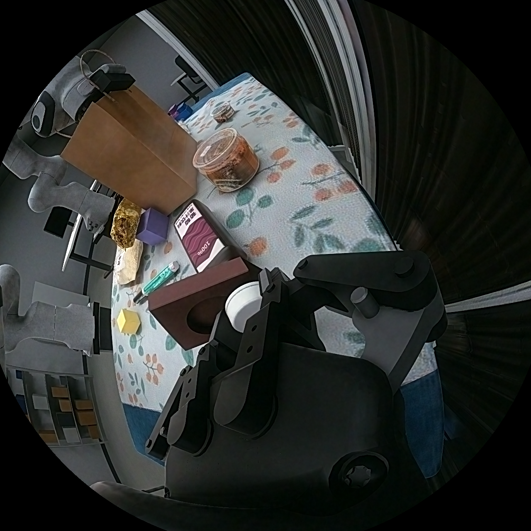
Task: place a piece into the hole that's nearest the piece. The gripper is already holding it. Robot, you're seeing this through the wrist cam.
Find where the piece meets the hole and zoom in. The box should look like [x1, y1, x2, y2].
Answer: [130, 200, 340, 410]
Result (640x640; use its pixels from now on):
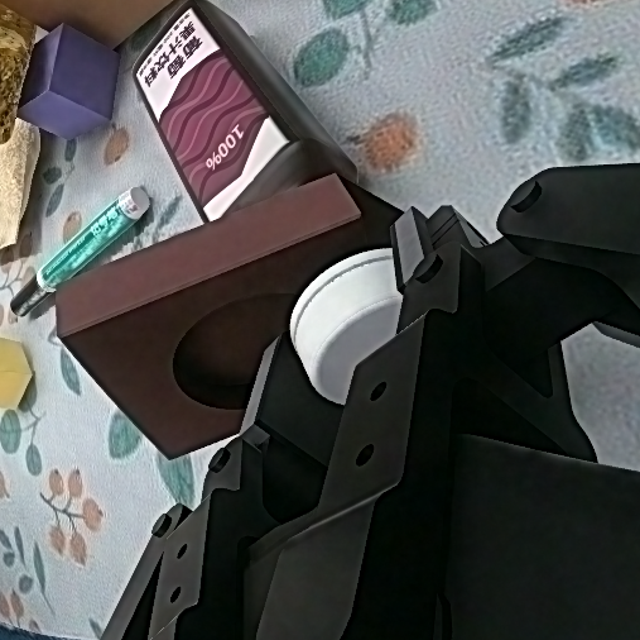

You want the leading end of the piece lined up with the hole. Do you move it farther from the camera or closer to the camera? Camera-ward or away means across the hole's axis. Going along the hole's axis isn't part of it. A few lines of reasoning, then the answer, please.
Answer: Leading end at (368, 311), hole at (257, 356)
Gap along the axis ≈ 8.7 mm
Pushed straight in, it lands at (354, 286)
Its miss has a component of 24.7 px closer to the camera
Scale that way ≈ 2.63 px/mm
Offset = 24.7 / 2.63 = 9.4 mm
Answer: Farther

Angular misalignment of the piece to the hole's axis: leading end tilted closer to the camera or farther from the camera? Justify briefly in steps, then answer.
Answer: Leading end at (368, 311)
10 mm back along its center line: (384, 342)
If it were straight, that would be at (386, 342)
The difference has a component of 1.0 px closer to the camera
At about 2.62 px/mm, that's 1.0 / 2.62 = 0.4 mm
Its back end leans asin(0.4 / 10) = 2° that way, so its leading end points farther from the camera
Answer: Farther

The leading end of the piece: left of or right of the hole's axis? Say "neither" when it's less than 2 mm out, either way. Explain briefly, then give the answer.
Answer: Leading end at (368, 311), hole at (257, 356)
Gap along the axis ≈ 8.7 mm
Pushed straight in, it lands at (354, 286)
Its miss has a component of 117.2 px right
Scale that way ≈ 4.08 px/mm
Offset = 117.2 / 4.08 = 28.7 mm
Answer: Right

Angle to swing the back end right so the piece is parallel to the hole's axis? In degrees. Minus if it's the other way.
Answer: +2

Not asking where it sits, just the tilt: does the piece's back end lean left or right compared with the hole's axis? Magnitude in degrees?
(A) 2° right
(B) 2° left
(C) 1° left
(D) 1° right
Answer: B

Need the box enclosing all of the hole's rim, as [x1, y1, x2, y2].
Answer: [172, 292, 337, 409]

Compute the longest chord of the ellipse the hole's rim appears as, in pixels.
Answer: 170 px

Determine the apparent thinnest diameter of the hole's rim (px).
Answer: 109 px

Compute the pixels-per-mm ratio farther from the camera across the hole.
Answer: 2.5

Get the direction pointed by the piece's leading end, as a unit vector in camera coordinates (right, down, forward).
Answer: [-0.40, -0.55, 0.74]

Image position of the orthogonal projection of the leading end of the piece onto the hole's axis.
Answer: (267, 383)
